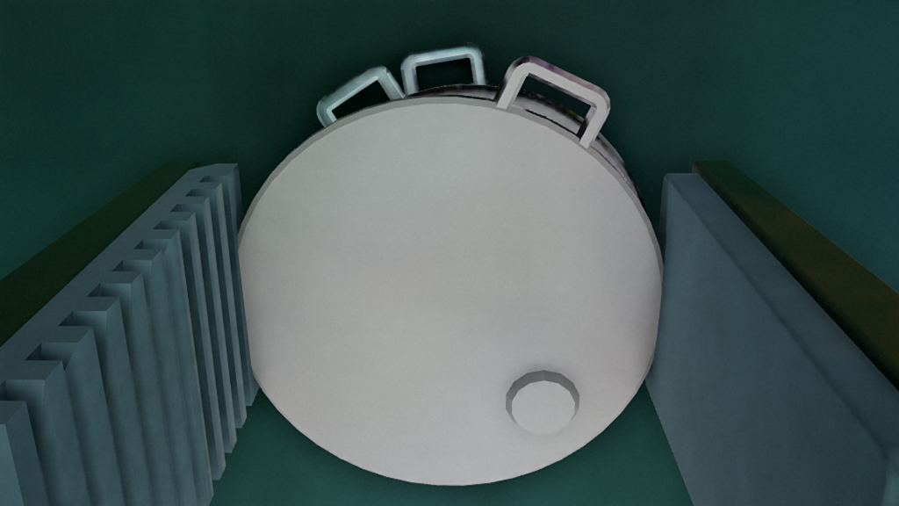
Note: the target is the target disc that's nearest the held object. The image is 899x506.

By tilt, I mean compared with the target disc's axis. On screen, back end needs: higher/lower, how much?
Higher, 11°

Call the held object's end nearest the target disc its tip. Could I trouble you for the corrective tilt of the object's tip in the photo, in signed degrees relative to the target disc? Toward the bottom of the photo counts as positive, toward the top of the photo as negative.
+11°
